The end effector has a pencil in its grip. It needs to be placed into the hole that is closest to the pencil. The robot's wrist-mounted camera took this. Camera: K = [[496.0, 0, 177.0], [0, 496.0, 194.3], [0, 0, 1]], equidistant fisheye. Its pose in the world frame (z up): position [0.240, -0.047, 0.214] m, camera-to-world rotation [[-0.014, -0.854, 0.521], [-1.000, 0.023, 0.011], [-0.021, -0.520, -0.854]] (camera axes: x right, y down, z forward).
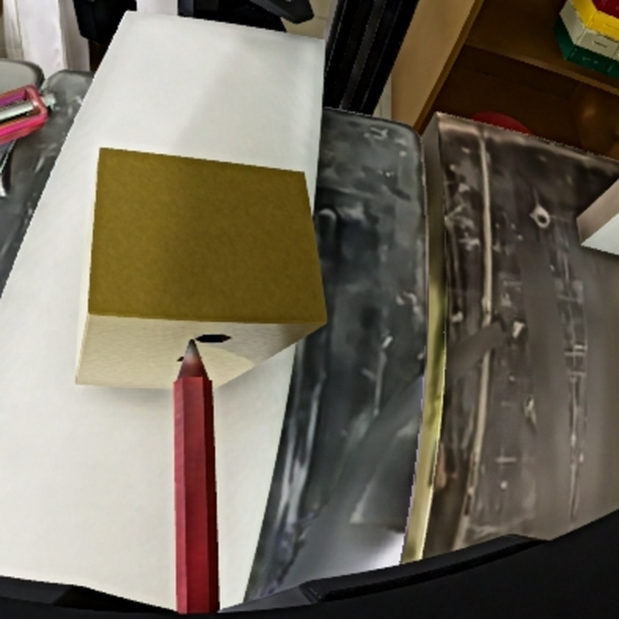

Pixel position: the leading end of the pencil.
(191, 338)
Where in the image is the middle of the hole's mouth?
(213, 338)
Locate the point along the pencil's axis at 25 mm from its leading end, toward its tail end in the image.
(194, 449)
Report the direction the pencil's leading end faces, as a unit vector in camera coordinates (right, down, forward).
[-0.01, -0.81, 0.59]
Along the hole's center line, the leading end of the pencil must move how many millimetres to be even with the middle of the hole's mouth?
1.5 mm
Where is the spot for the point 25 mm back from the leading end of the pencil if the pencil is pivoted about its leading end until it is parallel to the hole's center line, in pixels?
(194, 450)
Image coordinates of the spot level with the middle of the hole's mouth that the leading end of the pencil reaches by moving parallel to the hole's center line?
(191, 332)
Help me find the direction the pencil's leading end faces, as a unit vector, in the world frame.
[1.00, 0.00, -0.09]
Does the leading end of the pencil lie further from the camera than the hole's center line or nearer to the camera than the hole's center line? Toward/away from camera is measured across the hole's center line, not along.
Nearer
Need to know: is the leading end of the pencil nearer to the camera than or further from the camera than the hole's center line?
Nearer
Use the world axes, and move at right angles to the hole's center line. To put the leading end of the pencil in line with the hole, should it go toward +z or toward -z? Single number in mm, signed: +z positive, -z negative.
-6.2
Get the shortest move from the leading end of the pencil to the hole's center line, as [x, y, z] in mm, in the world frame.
[0.0, -5.1, -6.2]
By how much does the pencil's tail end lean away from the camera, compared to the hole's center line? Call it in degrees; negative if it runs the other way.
-4.9
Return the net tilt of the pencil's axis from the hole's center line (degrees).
4.9
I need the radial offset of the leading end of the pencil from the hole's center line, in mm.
8.0
